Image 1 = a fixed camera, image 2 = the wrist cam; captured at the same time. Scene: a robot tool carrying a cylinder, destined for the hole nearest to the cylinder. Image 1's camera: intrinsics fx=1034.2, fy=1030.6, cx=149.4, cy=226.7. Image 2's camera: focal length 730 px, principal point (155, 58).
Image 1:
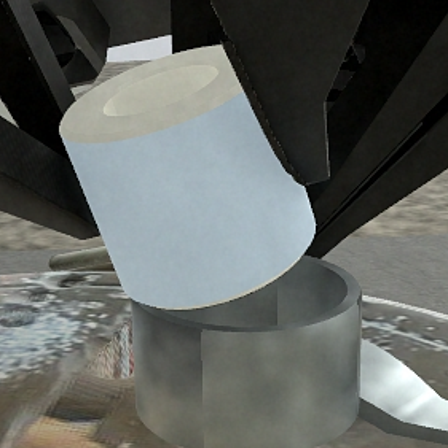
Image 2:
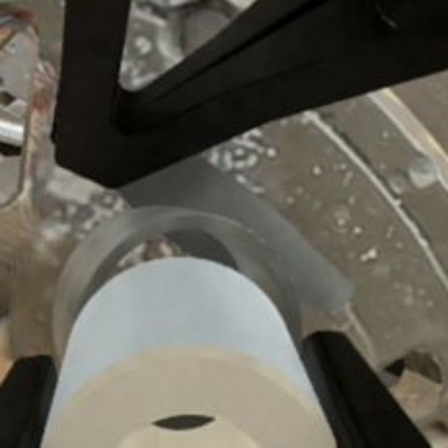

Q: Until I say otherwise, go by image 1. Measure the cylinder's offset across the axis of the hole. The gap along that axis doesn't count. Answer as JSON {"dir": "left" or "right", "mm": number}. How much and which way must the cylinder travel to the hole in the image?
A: {"dir": "right", "mm": 4}

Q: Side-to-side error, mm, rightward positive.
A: -4 mm

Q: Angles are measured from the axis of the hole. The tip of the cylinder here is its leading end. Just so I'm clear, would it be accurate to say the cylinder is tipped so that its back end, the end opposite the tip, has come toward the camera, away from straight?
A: Yes

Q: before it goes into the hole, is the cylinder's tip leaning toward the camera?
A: no

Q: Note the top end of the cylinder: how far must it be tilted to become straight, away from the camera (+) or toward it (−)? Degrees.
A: 8.4°

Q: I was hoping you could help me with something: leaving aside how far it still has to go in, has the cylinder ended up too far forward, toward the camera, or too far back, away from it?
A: forward

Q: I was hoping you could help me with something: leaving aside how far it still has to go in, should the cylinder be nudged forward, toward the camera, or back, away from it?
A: back

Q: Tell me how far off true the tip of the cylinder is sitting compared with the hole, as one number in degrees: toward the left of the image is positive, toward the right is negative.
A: -16.4°
